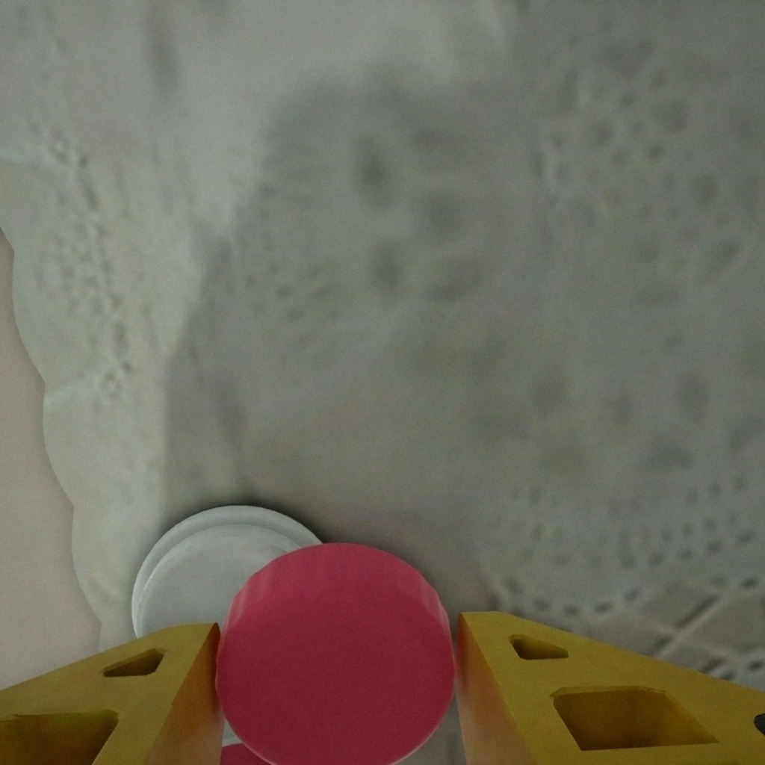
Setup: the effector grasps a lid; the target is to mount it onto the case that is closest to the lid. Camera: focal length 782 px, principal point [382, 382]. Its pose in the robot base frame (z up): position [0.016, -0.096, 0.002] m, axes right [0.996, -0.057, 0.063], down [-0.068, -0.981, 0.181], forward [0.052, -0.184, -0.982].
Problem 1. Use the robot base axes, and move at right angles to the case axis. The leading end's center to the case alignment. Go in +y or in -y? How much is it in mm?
-y, 1.5 mm

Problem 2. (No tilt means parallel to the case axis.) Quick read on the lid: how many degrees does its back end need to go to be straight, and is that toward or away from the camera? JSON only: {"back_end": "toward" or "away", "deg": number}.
{"back_end": "toward", "deg": 7}

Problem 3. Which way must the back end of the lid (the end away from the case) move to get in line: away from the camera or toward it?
Toward it

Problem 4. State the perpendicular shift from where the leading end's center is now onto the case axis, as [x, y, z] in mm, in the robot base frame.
[-14.0, -1.5, 0.0]

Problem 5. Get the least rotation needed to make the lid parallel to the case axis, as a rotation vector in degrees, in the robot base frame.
[-7, 1, 0]

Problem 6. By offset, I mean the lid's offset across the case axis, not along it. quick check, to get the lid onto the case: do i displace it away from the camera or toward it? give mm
away from the camera, 4.2 mm

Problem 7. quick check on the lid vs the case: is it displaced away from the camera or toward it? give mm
toward the camera, 4.2 mm

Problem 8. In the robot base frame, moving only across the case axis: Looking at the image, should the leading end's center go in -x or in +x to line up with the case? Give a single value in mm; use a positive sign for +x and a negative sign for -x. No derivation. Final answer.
-14.0

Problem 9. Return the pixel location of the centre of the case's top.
[233, 629]

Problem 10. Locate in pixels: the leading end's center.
[336, 642]

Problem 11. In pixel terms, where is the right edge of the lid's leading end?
[448, 652]

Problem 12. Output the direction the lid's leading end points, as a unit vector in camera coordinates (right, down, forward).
[-0.05, -0.30, 0.95]

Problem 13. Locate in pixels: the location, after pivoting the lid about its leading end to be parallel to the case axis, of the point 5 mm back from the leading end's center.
[336, 663]

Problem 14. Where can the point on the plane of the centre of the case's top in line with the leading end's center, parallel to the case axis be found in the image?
[336, 610]

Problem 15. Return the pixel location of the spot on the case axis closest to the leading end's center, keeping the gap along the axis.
[225, 663]
